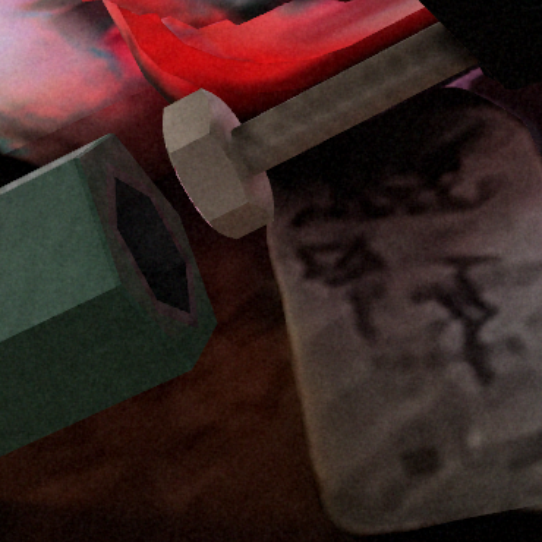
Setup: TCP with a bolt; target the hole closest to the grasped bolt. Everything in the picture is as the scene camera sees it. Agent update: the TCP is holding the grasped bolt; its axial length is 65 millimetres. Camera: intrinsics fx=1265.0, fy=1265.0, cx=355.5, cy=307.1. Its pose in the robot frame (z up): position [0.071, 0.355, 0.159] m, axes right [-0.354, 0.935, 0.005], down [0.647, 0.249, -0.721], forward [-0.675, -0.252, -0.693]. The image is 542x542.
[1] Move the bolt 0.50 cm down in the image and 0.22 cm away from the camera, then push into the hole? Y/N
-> Yes. It's already straight, so go ahead.
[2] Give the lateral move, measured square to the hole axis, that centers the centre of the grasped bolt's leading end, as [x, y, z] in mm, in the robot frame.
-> [-0.1, 2.6, -4.8]
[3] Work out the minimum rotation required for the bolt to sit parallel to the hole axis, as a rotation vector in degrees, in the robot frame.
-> [-1, 0, -1]
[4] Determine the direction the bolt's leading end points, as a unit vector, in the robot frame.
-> [0.47, -0.77, -0.44]
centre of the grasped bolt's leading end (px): (195, 177)
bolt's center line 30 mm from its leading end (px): (431, 56)
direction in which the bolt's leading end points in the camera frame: [-0.89, 0.43, 0.18]
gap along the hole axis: 0.89 cm
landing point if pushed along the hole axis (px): (128, 210)
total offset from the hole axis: 0.55 cm
